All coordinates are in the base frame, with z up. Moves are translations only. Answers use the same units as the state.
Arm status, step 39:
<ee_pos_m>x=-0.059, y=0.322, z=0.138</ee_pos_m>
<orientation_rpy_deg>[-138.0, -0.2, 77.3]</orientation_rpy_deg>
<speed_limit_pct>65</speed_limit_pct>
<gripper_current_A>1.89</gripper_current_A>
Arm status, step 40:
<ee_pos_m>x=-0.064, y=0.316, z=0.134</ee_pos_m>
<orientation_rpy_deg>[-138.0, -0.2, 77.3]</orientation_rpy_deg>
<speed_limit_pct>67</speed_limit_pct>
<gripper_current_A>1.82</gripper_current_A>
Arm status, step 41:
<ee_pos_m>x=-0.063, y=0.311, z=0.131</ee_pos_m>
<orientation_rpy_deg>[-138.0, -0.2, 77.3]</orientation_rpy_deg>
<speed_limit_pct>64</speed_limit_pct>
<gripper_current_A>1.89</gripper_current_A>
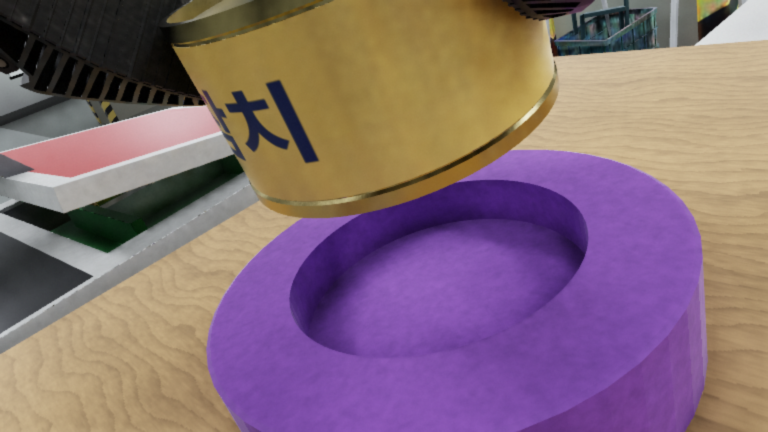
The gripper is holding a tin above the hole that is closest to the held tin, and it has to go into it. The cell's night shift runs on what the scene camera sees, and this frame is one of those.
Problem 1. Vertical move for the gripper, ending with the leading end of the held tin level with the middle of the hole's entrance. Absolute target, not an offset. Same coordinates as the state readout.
x=-0.063, y=0.311, z=0.097

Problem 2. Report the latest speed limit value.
64%
